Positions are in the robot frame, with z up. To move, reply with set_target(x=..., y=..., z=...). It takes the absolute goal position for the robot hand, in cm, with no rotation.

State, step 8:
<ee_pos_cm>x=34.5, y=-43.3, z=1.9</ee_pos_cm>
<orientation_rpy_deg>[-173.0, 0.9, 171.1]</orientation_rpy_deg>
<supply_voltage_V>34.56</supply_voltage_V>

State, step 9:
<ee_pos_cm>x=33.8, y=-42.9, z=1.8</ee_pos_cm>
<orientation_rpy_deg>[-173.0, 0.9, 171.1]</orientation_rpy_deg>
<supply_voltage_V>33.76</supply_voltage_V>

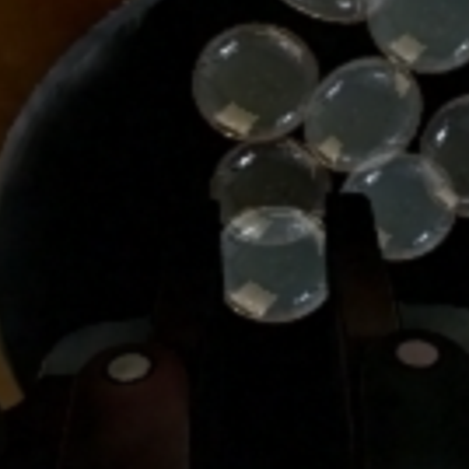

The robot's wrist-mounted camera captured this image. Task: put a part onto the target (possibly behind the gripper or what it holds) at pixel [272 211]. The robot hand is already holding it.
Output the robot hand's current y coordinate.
-42.9
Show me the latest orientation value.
[-173.0, 0.9, 171.1]
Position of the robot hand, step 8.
x=34.5, y=-43.3, z=1.9
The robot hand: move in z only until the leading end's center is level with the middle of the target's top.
set_target(x=33.8, y=-42.9, z=1.5)
